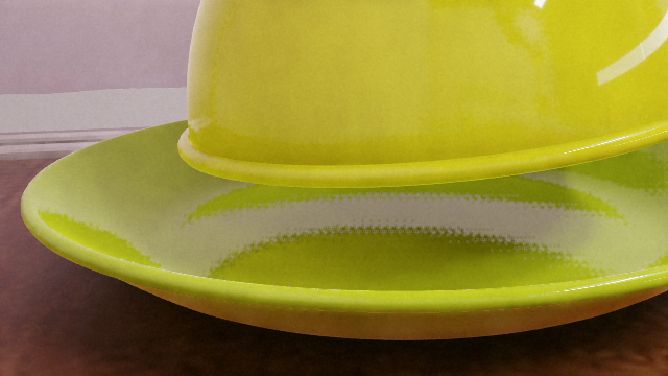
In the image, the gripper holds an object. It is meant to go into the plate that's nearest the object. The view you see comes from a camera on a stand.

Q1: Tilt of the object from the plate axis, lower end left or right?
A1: Right

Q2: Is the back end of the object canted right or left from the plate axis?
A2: Left

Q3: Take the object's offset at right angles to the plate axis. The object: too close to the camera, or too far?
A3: Too far

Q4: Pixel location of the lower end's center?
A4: x=441, y=117

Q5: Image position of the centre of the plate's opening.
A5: x=399, y=161

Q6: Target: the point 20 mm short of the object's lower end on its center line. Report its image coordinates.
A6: x=432, y=26

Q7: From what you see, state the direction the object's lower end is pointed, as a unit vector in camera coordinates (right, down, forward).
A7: [0.12, 0.96, 0.25]

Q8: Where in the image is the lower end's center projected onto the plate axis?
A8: x=399, y=126

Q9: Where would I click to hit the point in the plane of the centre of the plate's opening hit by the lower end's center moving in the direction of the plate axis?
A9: x=440, y=151

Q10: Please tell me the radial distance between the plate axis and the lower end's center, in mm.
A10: 12.9 mm
